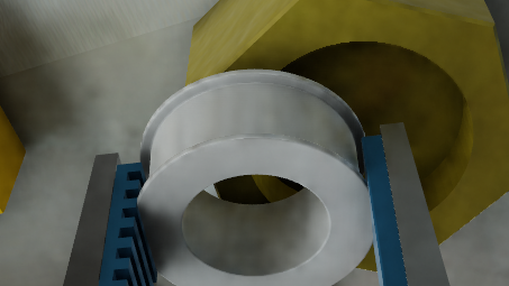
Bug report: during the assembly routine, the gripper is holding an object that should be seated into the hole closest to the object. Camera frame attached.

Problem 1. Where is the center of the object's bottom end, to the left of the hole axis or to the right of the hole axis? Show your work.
Leading end at [253, 156], hole at [358, 142]
Gap along the axis ≈ 4.0 mm
Pushed straight in, it lands at [253, 142]
Its miss has a component of 104.5 px left
Scale that way ≈ 6.07 px/mm
Offset = 104.5 / 6.07 = 17.2 mm
So: left

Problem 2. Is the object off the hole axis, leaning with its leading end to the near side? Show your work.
Leading end at [253, 156]
10 mm back along its center line: [254, 201]
If it were straight, that would be at [253, 192]
The difference has a component of 10.0 px to the far side
At about 5.38 px/mm, that's 10.0 / 5.38 = 1.9 mm
Its back end leans asin(1.9 / 10) = 11° that way, so its leading end points to the near side
So: yes

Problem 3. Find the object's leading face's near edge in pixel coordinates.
[243, 68]

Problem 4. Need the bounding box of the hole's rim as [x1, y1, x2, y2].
[244, 41, 472, 234]

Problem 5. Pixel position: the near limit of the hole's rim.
[353, 41]

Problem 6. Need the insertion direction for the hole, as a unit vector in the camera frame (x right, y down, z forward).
[0.03, -0.45, 0.89]

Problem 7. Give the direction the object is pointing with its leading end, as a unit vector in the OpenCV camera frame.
[0.00, -0.61, 0.79]

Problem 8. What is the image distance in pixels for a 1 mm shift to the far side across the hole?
5.1

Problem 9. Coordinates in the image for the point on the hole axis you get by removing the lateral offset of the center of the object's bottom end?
[360, 156]

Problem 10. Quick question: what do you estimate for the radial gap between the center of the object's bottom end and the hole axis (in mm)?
17.3 mm

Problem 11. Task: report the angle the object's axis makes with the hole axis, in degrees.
11°
